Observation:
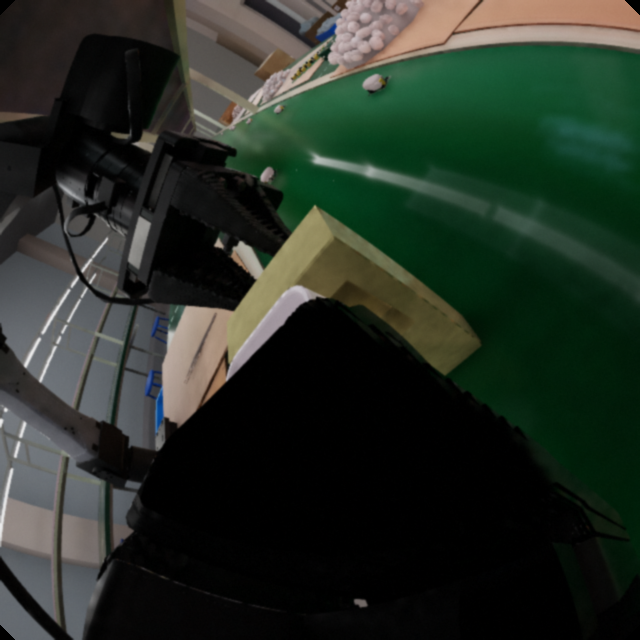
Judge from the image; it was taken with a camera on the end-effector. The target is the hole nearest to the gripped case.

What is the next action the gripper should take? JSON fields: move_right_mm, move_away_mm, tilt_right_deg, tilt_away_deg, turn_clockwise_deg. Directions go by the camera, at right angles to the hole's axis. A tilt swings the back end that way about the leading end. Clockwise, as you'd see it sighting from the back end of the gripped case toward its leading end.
{"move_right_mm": 13.2, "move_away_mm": 20.4, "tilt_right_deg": 0, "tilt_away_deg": 0, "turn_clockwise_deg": 0}
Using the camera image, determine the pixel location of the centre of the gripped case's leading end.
[310, 345]
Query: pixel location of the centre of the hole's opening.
[346, 341]
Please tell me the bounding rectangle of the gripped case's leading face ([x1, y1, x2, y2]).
[229, 283, 386, 387]
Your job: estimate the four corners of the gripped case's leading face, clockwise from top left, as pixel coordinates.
[290, 283], [386, 329], [324, 387], [229, 361]
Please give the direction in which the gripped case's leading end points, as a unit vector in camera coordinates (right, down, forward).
[-0.24, -0.68, 0.69]
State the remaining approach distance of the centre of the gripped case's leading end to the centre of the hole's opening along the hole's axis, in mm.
13 mm
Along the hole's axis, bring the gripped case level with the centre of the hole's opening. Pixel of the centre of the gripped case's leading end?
[302, 320]
